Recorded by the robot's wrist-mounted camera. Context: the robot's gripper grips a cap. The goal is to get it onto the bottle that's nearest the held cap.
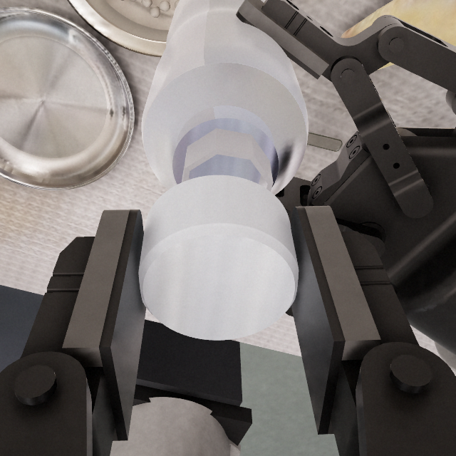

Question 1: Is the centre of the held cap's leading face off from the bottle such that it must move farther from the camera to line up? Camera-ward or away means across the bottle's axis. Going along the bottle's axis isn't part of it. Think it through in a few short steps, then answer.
Leading end at (217,235), bottle at (226,191)
Gap along the axis ≈ 32.3 mm
Pushed straight on, it lands at (217,163)
Its miss has a component of 28.3 px closer to the camera
Scale that way ≈ 3.23 px/mm
Offset = 28.3 / 3.23 = 8.8 mm
So: Yes

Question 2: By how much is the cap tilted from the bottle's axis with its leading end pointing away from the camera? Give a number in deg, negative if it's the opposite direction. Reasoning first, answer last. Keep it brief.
If it were straight, the cap would be seen about 36° from end-on
It's seen about 40° from end-on
Its tail end leans 40 - 36 = 4° farther from the camera, so its leading end points closer to the camera
So: -4

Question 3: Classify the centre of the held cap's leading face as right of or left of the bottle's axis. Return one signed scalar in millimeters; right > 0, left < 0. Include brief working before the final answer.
Leading end at (217,235), bottle at (226,191)
Gap along the axis ≈ 32.3 mm
Pushed straight on, it lands at (217,163)
Its miss has a component of 8.2 px left
Scale that way ≈ 3.71 px/mm
Offset = 8.2 / 3.71 = 2.2 mm
So: -2.2

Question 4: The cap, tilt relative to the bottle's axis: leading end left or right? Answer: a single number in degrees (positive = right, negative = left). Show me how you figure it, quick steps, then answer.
Leading end at (217,235)
10 mm back along its center line: (218,267)
If it were straight, that would be at (217,265)
The difference has a component of 0.7 px right
At about 5.0 px/mm, that's 0.7 / 5.0 = 0.1 mm
Its tail end leans asin(0.1 / 10) = 1° that way, so its leading end points left
So: -1
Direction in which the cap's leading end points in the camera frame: [-0.03, -0.64, 0.77]
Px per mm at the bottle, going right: 3.6
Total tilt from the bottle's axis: 4 degrees
